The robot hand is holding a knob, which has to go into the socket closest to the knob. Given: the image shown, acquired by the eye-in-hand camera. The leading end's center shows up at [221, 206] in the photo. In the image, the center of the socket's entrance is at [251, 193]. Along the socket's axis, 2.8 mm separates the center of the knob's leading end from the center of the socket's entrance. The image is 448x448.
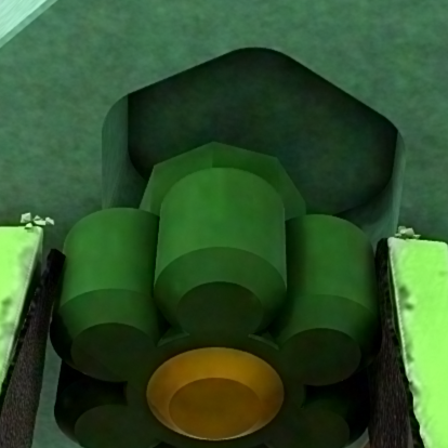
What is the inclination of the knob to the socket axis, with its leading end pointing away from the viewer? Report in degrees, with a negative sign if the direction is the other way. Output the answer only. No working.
-6
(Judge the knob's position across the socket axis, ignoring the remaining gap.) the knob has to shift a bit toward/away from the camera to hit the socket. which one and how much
toward, 0.9 mm
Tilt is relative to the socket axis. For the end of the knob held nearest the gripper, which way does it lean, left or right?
right
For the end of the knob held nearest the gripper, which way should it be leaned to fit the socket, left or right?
left
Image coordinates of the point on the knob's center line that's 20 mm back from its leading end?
[218, 316]
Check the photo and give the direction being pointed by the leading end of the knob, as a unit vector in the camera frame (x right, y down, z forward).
[-0.07, -0.61, 0.79]
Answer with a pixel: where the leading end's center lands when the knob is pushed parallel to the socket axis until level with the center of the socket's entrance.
[223, 194]
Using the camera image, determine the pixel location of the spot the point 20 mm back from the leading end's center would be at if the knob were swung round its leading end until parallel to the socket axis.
[203, 301]
